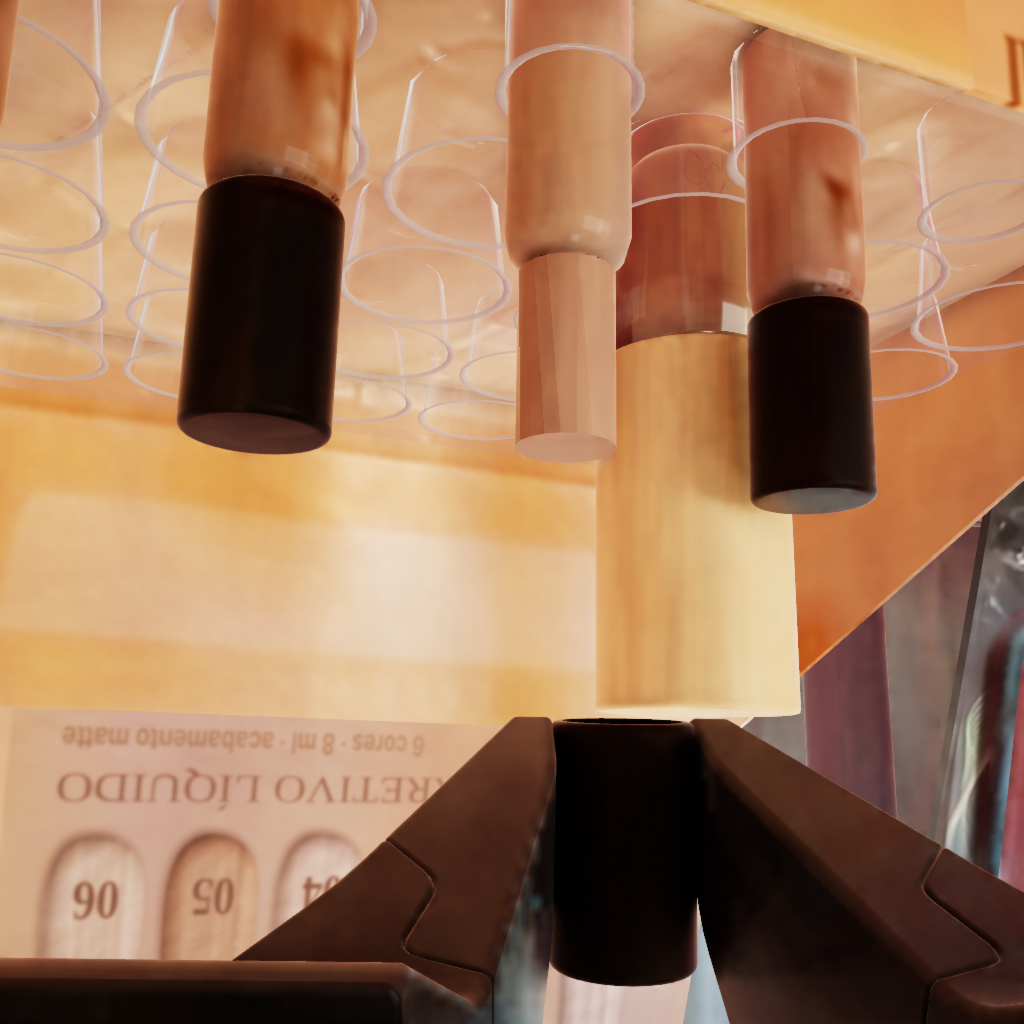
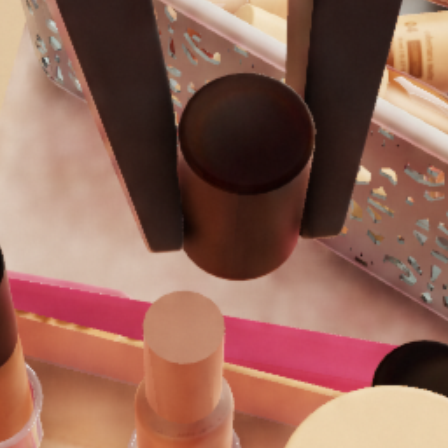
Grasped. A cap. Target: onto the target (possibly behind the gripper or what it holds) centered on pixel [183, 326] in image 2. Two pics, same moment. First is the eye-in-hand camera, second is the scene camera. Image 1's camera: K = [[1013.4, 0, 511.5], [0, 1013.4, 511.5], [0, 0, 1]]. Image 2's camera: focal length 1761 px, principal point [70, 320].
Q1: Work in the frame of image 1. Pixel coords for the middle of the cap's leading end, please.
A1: [622, 721]
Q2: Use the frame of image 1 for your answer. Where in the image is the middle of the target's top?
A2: [565, 448]
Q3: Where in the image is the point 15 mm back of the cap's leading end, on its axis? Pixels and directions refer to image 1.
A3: [623, 873]
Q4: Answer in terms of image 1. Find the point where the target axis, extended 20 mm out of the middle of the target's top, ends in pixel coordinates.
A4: [563, 633]
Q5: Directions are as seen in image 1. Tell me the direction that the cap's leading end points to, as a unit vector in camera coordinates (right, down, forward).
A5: [0.01, -0.99, 0.16]
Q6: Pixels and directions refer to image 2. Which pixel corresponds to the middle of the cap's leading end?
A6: [237, 226]
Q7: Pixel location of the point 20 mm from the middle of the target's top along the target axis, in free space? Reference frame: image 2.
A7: [184, 256]
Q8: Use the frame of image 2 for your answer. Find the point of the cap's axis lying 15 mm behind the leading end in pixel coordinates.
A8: [244, 170]
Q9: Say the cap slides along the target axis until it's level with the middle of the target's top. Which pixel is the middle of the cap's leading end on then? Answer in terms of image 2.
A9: [230, 331]
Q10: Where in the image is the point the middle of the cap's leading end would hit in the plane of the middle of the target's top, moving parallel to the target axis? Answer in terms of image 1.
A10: [620, 453]
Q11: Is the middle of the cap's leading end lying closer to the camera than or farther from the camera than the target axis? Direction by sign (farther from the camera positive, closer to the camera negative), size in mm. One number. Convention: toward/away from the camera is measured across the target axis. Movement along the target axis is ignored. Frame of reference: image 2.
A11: -0.4
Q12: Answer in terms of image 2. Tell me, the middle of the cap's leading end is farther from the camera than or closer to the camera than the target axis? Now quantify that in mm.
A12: 0.4 mm closer
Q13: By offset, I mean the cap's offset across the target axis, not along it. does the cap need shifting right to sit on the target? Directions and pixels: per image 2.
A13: no
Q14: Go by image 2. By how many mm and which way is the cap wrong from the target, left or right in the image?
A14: 6.3 mm right
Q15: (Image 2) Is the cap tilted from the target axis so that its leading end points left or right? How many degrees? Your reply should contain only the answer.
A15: 1.2 degrees left
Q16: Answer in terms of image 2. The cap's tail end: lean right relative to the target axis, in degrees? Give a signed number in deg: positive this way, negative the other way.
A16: +1.2
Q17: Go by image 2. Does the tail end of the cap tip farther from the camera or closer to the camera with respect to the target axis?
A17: Closer
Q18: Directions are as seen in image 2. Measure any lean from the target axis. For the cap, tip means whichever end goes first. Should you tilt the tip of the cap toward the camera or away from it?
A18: toward
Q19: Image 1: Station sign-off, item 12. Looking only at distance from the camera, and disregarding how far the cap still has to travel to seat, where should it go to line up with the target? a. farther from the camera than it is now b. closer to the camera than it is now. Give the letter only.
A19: b
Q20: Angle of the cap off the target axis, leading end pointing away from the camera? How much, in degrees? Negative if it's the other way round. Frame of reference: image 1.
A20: -4.7
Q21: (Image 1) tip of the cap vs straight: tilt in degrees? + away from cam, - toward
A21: -4.7°
